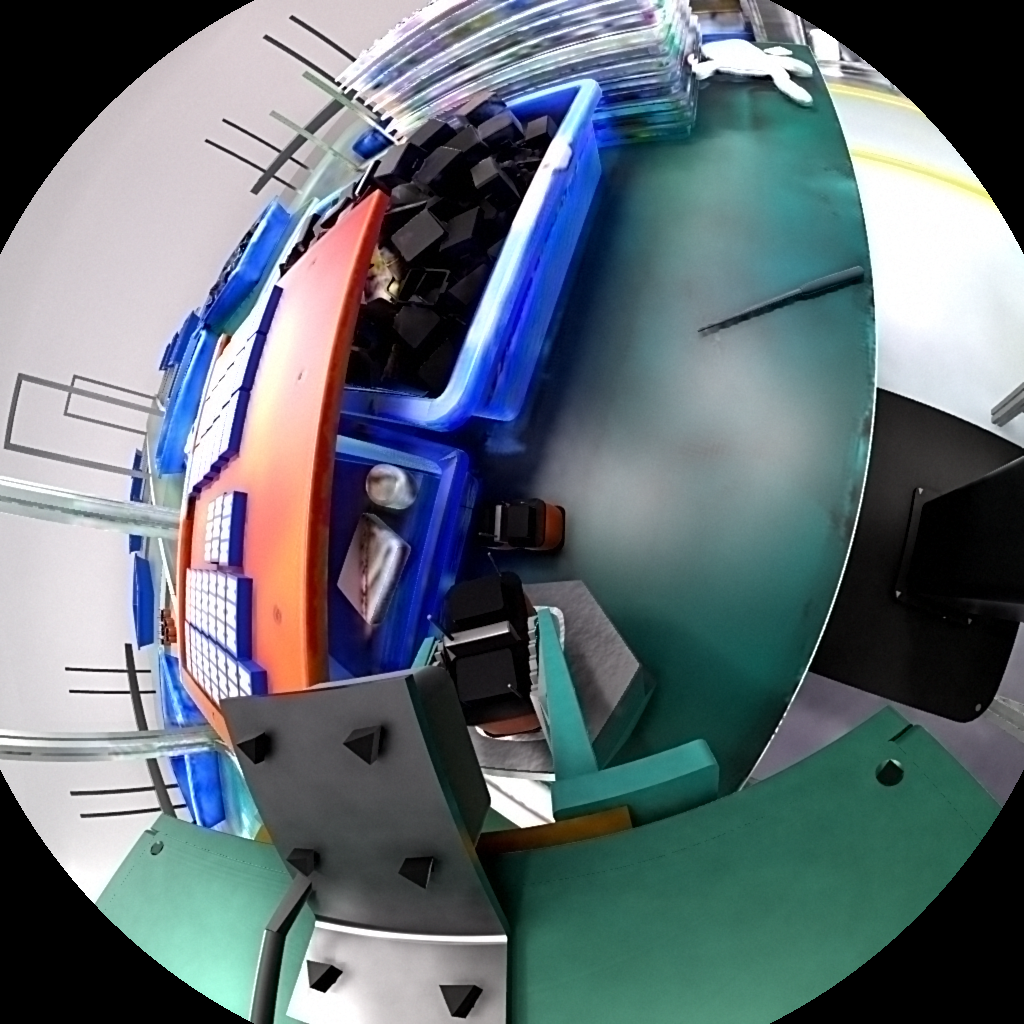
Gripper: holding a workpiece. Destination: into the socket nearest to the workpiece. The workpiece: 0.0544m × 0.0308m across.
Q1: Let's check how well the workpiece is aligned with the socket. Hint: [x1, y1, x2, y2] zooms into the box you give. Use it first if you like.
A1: [390, 540, 670, 820]
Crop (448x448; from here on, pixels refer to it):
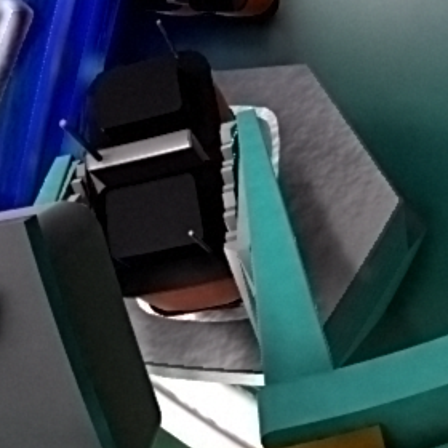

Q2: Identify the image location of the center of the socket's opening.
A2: (209, 207)

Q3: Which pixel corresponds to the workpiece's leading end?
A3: (194, 207)

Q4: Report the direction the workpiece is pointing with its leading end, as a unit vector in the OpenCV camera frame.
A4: [0.26, 0.63, 0.73]

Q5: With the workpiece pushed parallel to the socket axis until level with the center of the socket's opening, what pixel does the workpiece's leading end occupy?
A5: (208, 221)

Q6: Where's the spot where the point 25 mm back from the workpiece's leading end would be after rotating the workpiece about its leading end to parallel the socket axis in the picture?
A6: (158, 168)

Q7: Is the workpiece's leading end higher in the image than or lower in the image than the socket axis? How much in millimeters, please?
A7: 4 mm lower

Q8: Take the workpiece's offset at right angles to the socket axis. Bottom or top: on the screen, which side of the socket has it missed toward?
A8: bottom

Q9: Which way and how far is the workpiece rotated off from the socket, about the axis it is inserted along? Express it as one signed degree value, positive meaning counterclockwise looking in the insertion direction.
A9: +15°

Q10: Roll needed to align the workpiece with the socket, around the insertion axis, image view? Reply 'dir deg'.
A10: cw 15

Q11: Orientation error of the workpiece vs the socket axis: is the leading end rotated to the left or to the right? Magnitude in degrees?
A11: 3° left

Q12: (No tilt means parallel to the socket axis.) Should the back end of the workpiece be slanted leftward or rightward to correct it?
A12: It should be slanted leftward.

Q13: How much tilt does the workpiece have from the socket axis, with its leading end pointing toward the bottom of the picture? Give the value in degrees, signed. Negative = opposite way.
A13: -3

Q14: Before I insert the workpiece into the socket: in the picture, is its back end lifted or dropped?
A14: Dropped
